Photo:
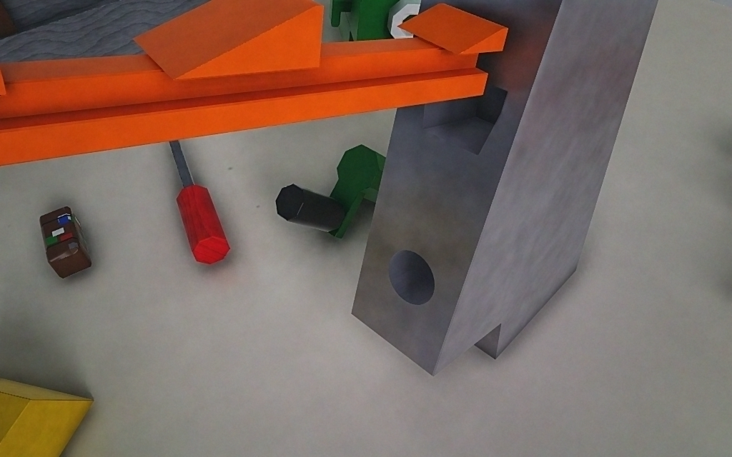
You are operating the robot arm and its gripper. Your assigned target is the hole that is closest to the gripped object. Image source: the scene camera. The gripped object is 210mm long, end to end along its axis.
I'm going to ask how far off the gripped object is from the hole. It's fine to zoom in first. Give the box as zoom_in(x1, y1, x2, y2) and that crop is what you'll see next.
zoom_in(170, 0, 580, 410)
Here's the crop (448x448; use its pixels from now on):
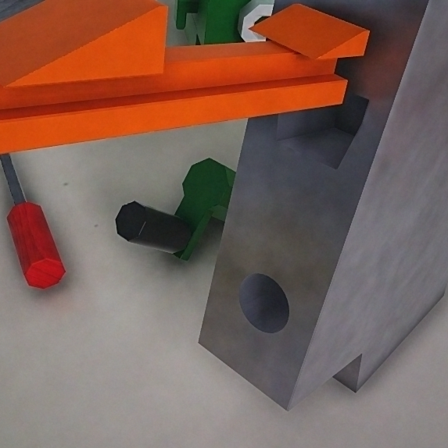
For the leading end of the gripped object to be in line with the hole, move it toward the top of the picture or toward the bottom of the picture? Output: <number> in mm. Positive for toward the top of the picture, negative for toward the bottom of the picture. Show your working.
Leading end at [324, 54], hole at [315, 120]
Gap along the axis ≈ 4.2 mm
Pushed straight in, it lands at [335, 54]
Its miss has a component of 62.5 px toward the top of the picture
Scale that way ≈ 4.81 px/mm
Offset = 62.5 / 4.81 = 13.0 mm
Answer: -13.0
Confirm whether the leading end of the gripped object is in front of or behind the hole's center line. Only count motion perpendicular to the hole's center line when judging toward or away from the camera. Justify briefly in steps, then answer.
Leading end at [324, 54], hole at [315, 120]
Gap along the axis ≈ 4.2 mm
Pushed straight in, it lands at [335, 54]
Its miss has a component of 25.9 px toward the viewer
Scale that way ≈ 4.06 px/mm
Offset = 25.9 / 4.06 = 6.4 mm
Answer: In front
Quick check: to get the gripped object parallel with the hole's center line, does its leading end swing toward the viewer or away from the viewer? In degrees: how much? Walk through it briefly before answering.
Leading end at [324, 54]
50 mm back along its center line: [97, 73]
If it were straight, that would be at [137, 68]
The difference has a component of 47.7 px away from the viewer
At about 4.21 px/mm, that's 47.7 / 4.21 = 11.3 mm
Its back end leans asin(11.3 / 50) = 13° that way, so its leading end points toward the viewer
Answer: Away, 13°
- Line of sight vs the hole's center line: 33°
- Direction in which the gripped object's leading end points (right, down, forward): [0.82, -0.23, 0.53]
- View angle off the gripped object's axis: 45°
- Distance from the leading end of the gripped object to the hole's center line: 14.5 mm
